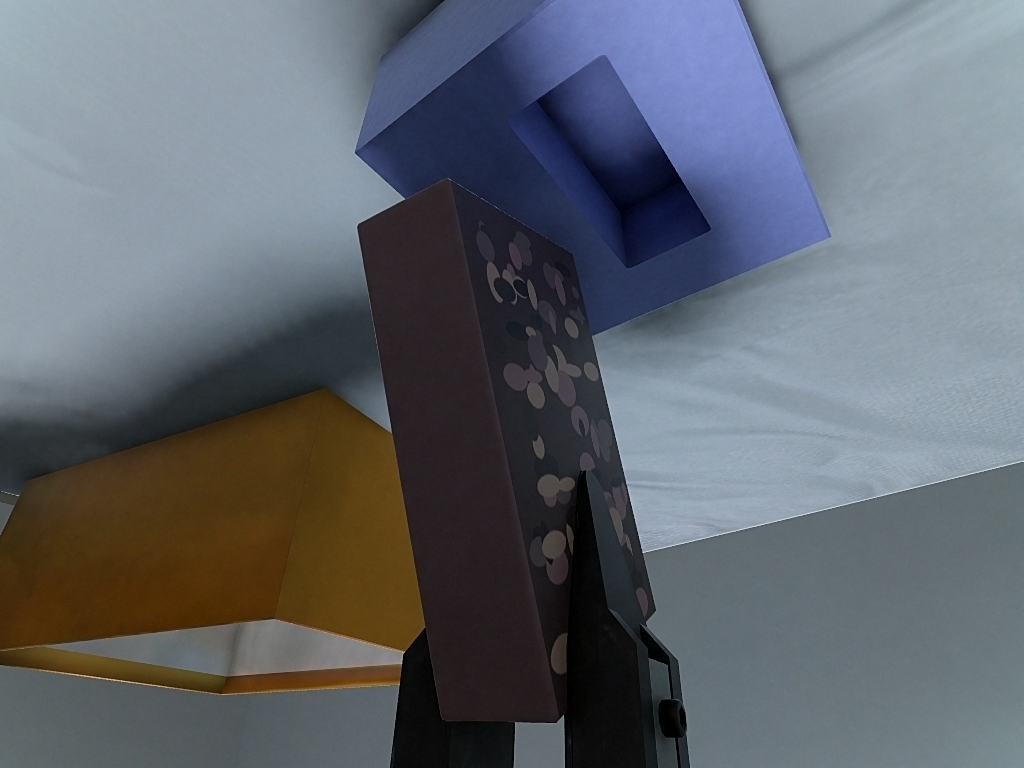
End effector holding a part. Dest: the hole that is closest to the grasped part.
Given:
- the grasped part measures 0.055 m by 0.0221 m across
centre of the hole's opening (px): [618, 180]
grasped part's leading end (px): [479, 239]
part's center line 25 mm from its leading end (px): [502, 347]
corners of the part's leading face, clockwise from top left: [353, 223], [447, 174], [573, 252], [500, 281]
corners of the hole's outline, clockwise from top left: [505, 121], [604, 52], [712, 229], [627, 269]
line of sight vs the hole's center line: 38 degrees
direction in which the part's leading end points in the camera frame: [-0.20, -0.97, 0.16]
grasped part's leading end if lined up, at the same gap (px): [626, 253]
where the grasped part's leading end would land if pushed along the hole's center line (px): [485, 166]
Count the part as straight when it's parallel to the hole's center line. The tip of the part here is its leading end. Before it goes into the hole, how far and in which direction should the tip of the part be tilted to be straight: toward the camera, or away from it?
25° away from the camera
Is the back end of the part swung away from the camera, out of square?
Yes
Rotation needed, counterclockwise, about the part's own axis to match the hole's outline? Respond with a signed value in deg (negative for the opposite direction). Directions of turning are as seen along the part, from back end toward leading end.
5
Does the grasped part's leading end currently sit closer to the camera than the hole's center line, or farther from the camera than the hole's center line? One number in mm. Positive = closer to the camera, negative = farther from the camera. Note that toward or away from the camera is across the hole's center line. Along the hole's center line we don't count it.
6.0
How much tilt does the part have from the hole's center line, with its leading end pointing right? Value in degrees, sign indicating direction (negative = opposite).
-11
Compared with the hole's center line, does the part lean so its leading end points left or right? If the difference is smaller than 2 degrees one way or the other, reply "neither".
left
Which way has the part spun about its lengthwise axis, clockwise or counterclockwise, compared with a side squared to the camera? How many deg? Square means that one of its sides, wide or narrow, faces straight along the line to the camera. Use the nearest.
28 degrees counterclockwise
